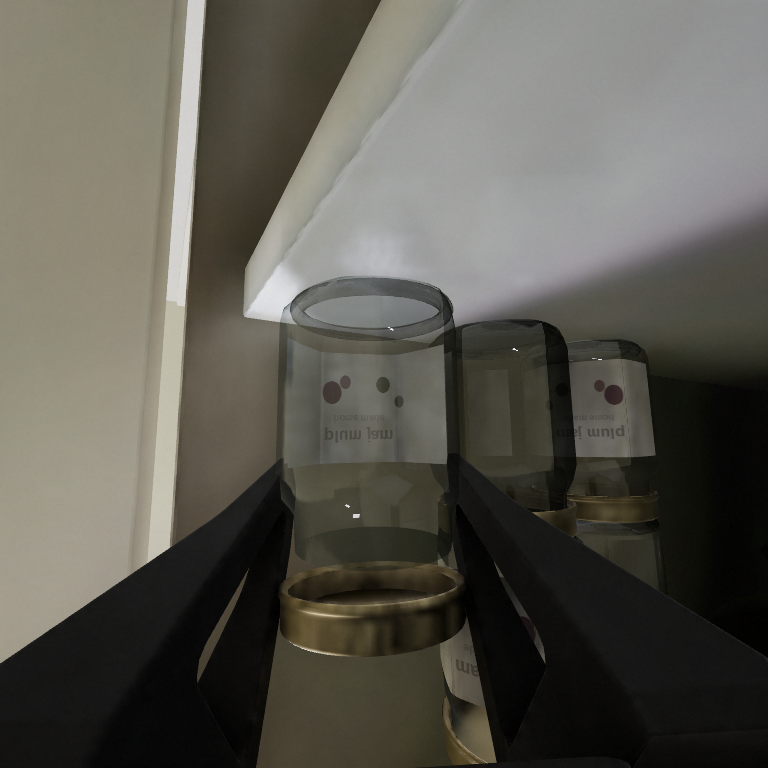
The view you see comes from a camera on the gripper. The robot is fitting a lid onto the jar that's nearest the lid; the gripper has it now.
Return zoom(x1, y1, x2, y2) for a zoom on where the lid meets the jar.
zoom(190, 420, 510, 740)
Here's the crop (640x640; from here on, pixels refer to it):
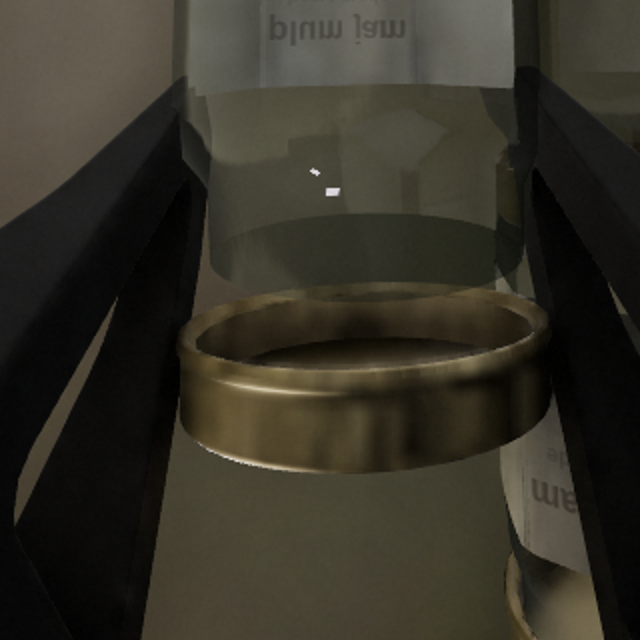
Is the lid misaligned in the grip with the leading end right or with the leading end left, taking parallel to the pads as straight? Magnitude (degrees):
0°
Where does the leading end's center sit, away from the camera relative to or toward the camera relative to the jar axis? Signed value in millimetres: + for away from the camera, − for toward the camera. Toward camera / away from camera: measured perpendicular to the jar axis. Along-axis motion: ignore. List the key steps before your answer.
Leading end at (365, 316), jar at (367, 249)
Gap along the axis ≈ 8.3 mm
Pushed straight on, it lands at (365, 250)
Its miss has a component of 1.1 px toward the camera
Scale that way ≈ 2.11 px/mm
Offset = 1.1 / 2.11 = 0.5 mm
Answer: -0.5
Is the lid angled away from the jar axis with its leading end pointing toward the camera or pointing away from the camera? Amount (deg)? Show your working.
Leading end at (365, 316)
10 mm back along its center line: (367, 402)
If it were straight, that would be at (365, 398)
The difference has a component of 4.6 px toward the camera
At about 3.7 px/mm, that's 4.6 / 3.7 = 1.2 mm
Its back end leans asin(1.2 / 10) = 7° that way, so its leading end points away from the camera
Answer: 7° away
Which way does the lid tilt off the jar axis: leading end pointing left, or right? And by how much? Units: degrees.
1° left
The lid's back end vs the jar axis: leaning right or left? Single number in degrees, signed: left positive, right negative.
-1
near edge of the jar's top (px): (367, 303)
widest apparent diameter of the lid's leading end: 376 px
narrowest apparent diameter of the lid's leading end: 89 px
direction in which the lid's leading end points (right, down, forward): [-0.03, -0.97, 0.26]
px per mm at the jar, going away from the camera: 2.1
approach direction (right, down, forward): [-0.01, -0.99, 0.14]
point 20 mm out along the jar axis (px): (367, 410)
